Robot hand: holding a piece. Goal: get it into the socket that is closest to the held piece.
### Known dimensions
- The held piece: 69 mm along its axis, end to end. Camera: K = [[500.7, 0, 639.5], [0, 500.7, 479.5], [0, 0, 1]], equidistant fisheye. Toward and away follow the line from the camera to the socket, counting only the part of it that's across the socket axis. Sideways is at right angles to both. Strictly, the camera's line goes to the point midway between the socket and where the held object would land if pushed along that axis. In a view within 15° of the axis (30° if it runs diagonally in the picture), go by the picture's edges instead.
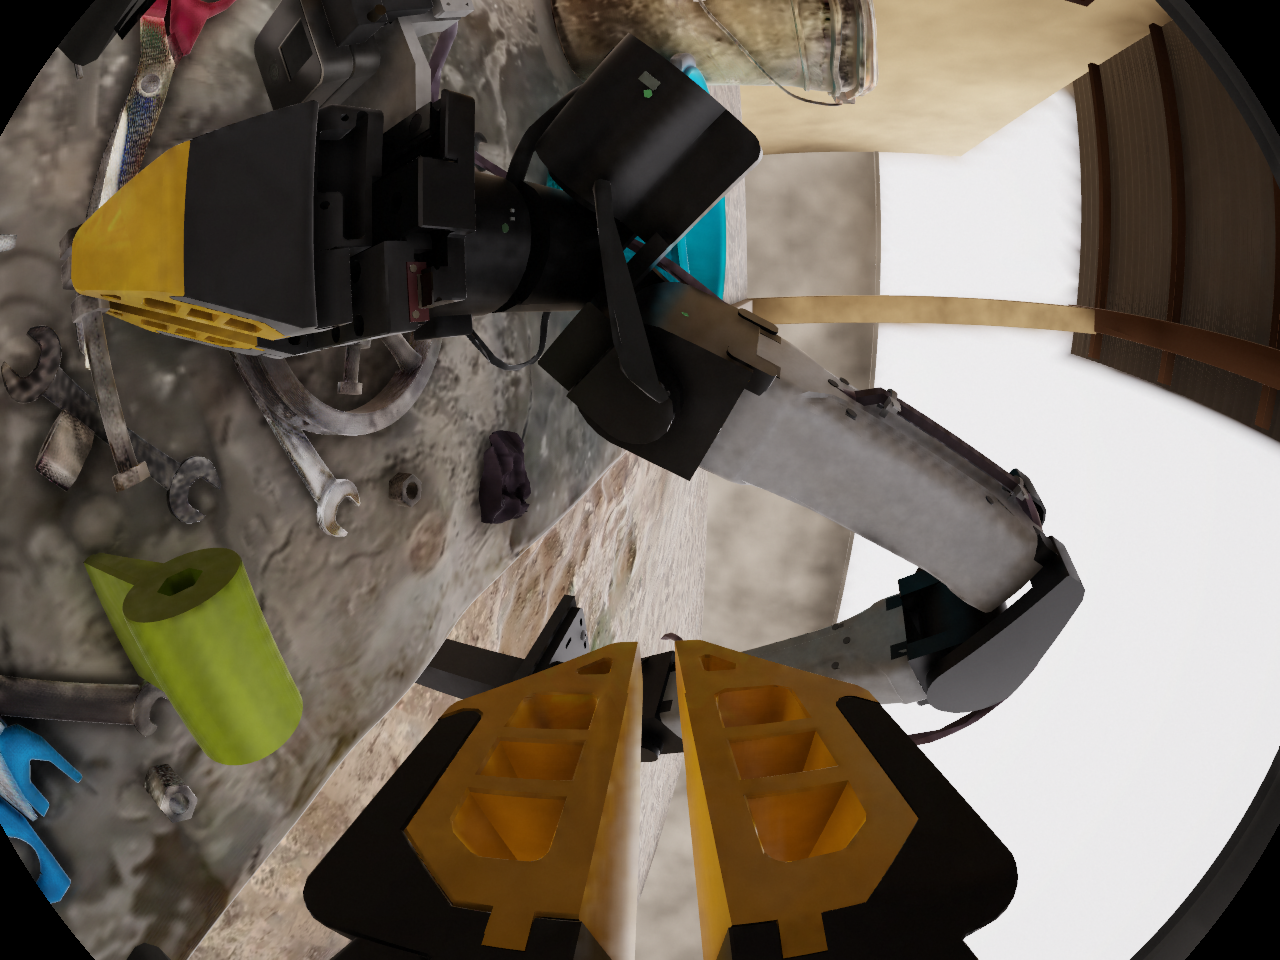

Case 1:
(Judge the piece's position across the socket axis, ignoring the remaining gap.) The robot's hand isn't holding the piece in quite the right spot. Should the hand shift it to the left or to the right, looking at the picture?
It should shift it to the right.

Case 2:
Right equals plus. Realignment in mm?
3.5 mm

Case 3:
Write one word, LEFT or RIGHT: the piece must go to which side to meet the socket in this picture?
RIGHT

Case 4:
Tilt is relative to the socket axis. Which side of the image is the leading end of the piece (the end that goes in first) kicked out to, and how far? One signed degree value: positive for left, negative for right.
-4°
